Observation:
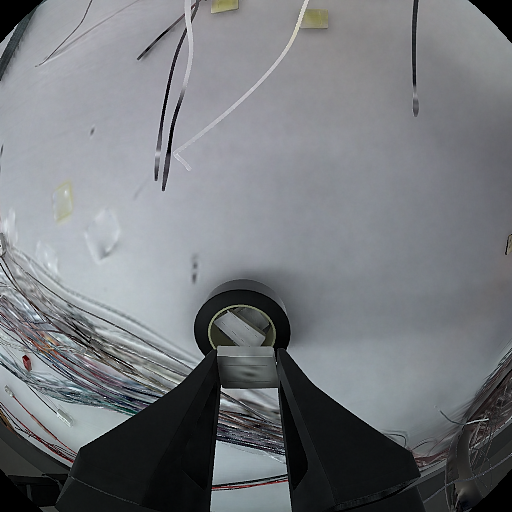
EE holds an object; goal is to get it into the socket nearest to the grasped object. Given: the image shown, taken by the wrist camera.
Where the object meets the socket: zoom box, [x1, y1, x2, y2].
[190, 260, 340, 410]
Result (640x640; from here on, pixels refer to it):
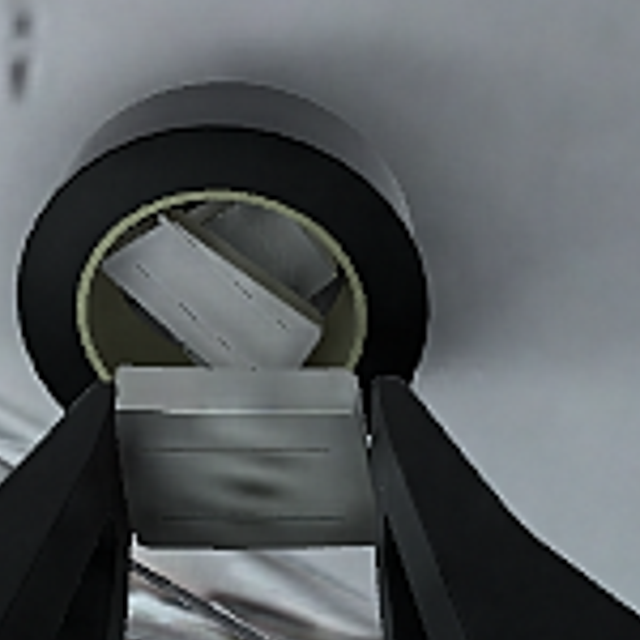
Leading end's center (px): [251, 436]
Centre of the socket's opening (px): [220, 323]
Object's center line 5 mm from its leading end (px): [250, 464]
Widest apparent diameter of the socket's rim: 271 px
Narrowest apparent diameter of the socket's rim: 230 px
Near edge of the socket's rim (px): [230, 199]
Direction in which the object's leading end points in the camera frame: [-0.01, -0.21, 0.98]
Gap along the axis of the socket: 26.4 mm
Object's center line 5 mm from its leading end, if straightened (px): [250, 463]
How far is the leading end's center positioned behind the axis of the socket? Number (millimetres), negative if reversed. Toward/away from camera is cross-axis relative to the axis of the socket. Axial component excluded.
-0.6
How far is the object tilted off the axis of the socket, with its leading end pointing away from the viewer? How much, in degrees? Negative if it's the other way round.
-2.0
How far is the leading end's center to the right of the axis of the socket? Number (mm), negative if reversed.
4.9
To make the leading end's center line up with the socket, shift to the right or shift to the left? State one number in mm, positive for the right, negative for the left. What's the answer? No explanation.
-4.9
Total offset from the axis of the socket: 5.0 mm
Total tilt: 2.2°
